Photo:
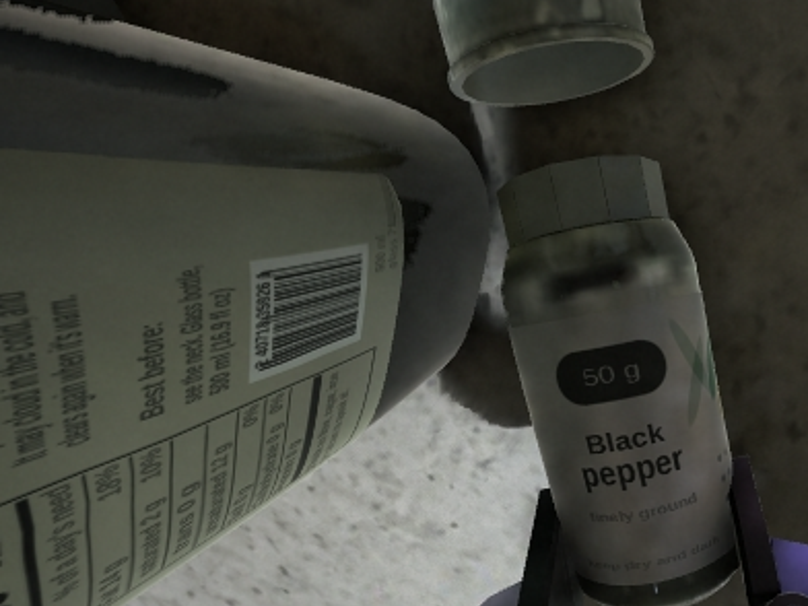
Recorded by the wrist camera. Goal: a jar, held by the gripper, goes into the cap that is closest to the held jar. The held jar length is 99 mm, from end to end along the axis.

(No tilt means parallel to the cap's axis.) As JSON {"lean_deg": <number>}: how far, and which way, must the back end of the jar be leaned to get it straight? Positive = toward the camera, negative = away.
{"lean_deg": -7}

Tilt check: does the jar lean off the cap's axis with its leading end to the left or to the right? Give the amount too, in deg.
1° right

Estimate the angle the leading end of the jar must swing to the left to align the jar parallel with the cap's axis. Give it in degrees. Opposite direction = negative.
1

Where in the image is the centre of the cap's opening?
(554, 75)

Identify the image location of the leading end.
(579, 182)

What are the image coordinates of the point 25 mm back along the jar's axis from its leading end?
(602, 292)

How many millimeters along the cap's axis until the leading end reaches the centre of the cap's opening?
21.5 mm

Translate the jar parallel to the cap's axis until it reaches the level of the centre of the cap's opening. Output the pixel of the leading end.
(555, 77)

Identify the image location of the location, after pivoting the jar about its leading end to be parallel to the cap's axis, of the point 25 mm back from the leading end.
(605, 291)

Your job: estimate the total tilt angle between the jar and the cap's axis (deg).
7
